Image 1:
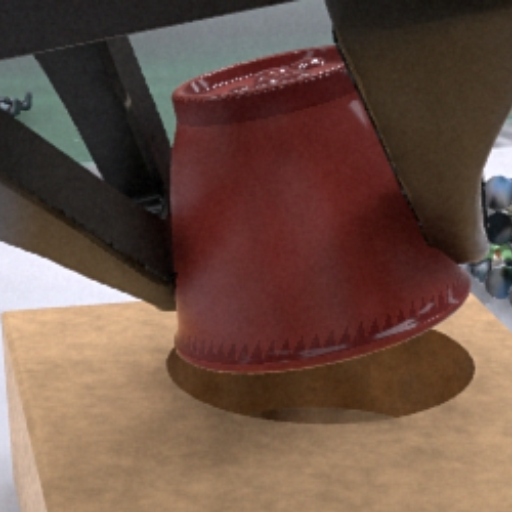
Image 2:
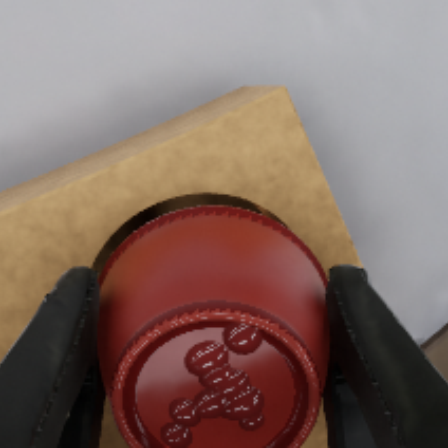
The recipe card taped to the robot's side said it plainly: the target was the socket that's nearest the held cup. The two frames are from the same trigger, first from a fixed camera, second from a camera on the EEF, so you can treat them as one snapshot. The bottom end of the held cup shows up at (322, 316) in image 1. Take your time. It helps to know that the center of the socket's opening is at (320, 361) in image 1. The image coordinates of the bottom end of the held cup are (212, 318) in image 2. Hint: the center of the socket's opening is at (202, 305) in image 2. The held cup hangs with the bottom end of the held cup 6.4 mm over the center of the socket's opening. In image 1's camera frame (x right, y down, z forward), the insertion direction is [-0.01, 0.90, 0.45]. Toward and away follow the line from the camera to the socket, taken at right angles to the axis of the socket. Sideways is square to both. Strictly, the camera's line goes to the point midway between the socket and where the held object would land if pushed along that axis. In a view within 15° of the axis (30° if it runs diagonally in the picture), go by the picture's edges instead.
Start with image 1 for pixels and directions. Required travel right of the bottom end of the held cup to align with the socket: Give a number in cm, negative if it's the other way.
-0.02
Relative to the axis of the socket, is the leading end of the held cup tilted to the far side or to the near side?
near side
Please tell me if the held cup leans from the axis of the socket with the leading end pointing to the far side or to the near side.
near side
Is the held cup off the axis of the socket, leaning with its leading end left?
no
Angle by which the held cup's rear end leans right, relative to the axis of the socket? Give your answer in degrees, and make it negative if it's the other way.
-13
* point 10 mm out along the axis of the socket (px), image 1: (321, 288)
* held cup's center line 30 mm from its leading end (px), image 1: (272, 84)
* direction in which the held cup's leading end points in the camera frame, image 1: [0.21, 0.89, 0.39]
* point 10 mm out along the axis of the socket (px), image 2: (216, 324)
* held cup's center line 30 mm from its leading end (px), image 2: (215, 397)
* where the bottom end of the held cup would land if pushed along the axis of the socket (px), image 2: (203, 306)
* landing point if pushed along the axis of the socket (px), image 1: (321, 362)
